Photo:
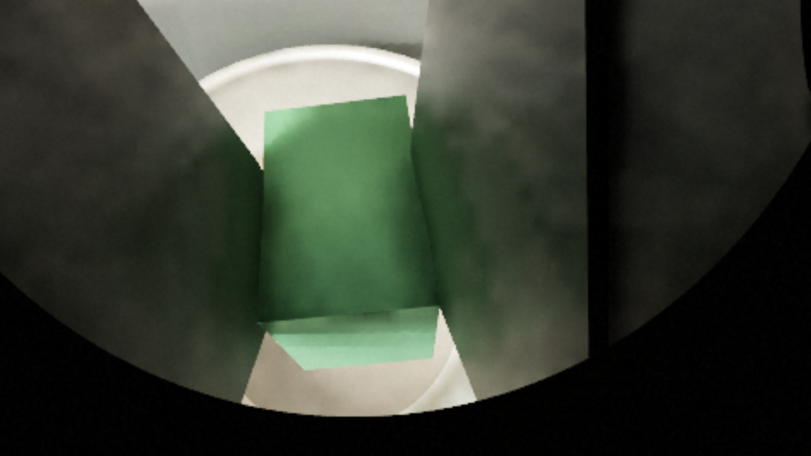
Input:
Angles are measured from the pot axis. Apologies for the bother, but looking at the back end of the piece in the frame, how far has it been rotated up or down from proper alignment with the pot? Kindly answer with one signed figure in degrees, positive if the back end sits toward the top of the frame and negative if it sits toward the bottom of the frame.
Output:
+7°
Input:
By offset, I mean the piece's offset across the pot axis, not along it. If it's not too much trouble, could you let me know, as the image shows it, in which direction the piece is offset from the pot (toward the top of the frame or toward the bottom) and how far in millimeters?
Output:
Toward the bottom of the frame, 7.9 mm
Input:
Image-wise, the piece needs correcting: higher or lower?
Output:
Higher
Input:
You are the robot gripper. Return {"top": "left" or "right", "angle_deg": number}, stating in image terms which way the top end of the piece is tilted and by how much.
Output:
{"top": "left", "angle_deg": 2}
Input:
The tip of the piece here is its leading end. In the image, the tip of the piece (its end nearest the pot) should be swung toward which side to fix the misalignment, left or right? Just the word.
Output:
left
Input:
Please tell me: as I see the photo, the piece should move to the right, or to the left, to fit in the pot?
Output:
To the left
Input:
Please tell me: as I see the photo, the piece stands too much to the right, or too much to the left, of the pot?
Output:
Too much to the right
